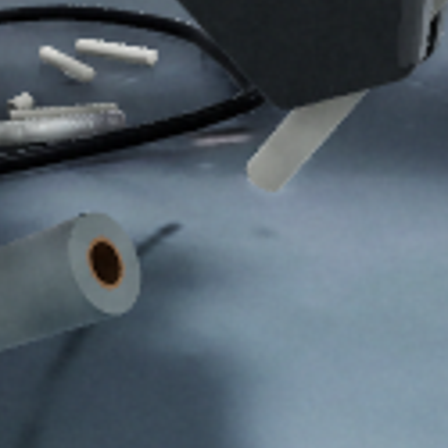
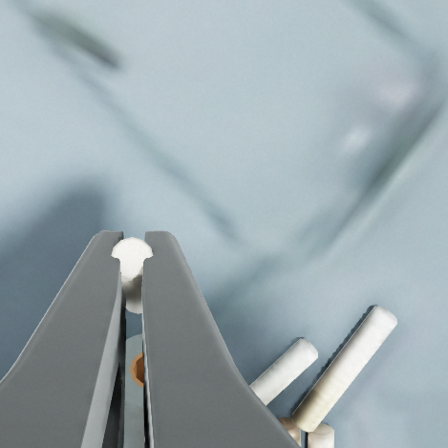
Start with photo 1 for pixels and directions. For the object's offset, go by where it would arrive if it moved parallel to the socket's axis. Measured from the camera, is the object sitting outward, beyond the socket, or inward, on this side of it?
Outward
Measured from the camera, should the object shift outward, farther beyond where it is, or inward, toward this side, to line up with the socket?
Inward
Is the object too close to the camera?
No.
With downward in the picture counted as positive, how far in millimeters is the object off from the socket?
-3.1 mm
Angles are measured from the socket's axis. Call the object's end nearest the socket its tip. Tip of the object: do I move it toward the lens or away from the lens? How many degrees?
Toward the lens, 4°
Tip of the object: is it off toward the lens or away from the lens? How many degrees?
Away from the lens, 4°
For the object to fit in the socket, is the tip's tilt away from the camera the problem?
Yes
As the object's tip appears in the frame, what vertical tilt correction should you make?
Tip tilted up
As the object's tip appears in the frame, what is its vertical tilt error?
Tip tilted down
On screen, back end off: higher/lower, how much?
Higher, 27°
